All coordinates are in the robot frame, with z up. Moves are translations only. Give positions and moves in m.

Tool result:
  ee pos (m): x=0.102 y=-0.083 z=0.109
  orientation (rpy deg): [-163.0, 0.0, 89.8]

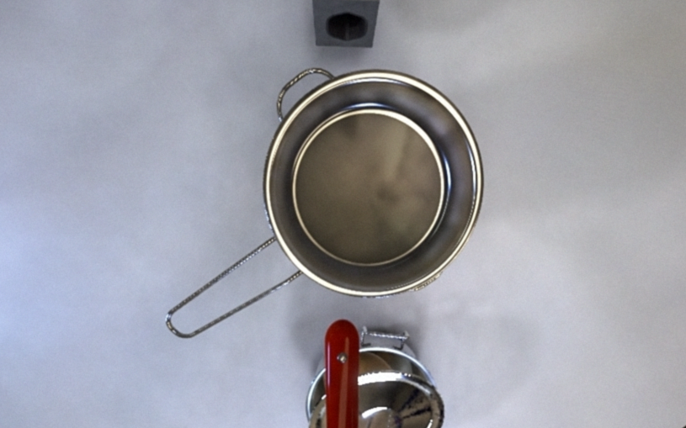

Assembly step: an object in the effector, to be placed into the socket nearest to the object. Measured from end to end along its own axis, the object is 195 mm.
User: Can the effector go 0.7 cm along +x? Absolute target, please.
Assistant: x=0.109 y=-0.083 z=0.109
